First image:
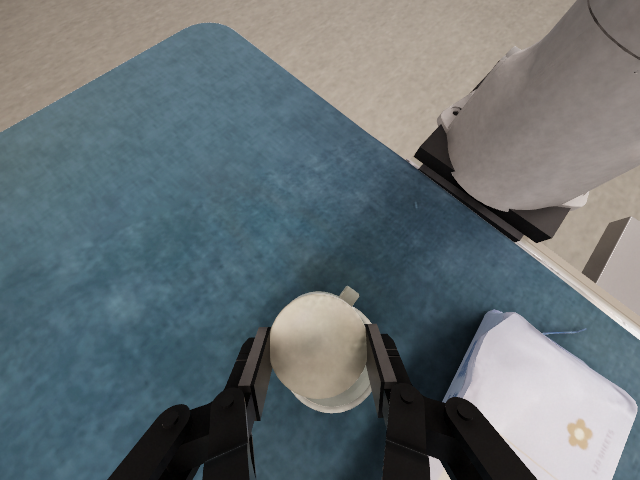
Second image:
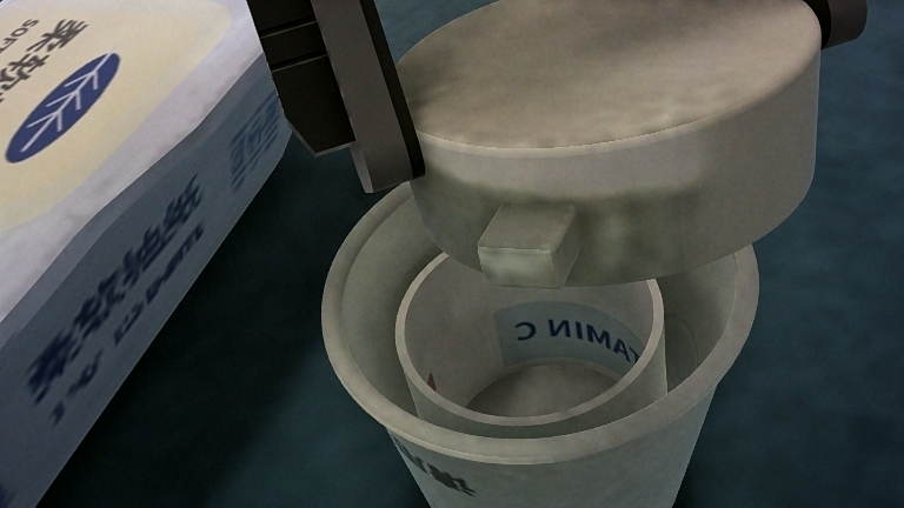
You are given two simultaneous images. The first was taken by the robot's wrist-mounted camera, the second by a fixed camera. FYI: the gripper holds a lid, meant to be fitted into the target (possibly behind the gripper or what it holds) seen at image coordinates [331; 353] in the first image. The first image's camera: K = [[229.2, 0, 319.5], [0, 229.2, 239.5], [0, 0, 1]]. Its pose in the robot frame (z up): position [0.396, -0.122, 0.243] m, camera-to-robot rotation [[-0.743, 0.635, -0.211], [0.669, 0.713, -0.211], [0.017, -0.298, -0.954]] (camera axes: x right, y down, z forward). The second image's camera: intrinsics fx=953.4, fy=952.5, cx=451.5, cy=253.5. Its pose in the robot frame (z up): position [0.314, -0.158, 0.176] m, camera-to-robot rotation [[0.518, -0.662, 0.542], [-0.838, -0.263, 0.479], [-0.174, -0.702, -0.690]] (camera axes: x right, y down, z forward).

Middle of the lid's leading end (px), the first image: (318, 334)
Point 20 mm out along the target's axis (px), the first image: (333, 359)
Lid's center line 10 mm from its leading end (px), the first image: (318, 340)
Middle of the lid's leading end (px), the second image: (608, 173)
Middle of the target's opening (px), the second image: (531, 269)
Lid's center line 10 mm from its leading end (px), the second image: (599, 108)
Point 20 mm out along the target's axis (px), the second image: (515, 179)
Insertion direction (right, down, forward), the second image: [0.17, 0.70, 0.69]
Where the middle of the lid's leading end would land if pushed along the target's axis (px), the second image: (619, 312)
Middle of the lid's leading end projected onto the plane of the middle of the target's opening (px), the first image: (318, 331)
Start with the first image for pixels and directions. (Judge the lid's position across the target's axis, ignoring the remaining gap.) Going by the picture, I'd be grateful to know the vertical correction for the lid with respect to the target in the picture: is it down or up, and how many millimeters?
Down, 15.2 mm
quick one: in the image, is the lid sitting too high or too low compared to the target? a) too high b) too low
a
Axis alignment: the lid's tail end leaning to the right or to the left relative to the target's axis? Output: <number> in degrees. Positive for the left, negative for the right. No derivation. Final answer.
1.4
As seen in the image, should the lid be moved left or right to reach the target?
Right
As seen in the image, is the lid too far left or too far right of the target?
Too far left
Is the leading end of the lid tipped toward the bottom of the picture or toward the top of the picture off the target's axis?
Up
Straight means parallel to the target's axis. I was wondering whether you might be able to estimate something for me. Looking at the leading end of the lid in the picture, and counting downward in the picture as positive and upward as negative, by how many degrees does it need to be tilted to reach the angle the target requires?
+11.6°
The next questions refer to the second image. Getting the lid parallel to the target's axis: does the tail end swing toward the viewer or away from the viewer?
Toward
